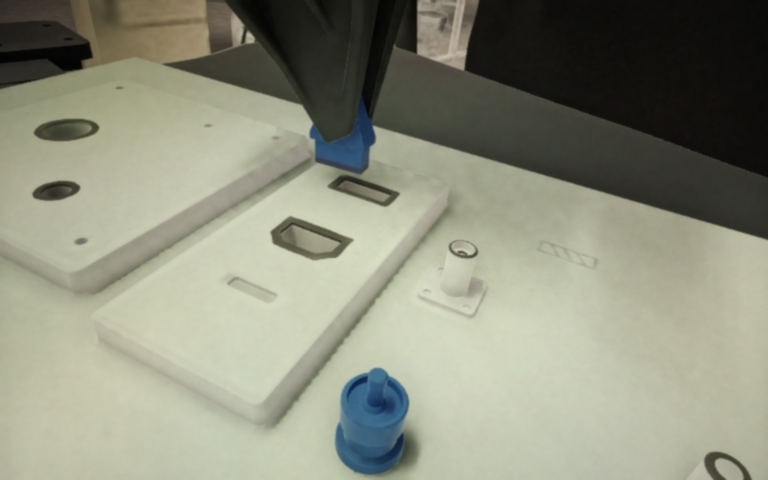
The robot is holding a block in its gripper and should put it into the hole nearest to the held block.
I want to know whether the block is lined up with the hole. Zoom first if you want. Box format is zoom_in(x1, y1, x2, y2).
zoom_in(270, 120, 420, 270)
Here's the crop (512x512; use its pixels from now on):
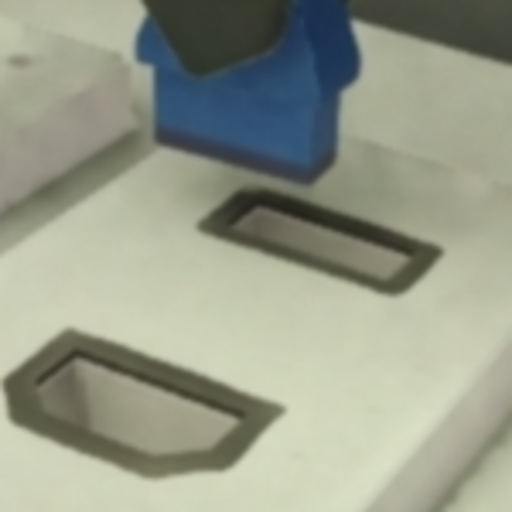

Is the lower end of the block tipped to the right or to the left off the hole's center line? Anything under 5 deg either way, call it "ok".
ok

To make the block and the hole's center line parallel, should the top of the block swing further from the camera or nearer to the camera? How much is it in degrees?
0 deg

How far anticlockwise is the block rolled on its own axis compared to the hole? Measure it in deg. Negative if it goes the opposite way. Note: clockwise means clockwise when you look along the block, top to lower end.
+3

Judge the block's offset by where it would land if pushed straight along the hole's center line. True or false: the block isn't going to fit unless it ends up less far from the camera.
True

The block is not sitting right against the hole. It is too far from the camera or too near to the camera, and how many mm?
Too far from the camera, by 5.5 mm.
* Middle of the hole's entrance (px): (320, 238)
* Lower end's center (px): (245, 153)
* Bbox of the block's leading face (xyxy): [153, 121, 336, 186]
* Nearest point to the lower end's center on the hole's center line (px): (325, 184)
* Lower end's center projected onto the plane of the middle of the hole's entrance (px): (241, 207)
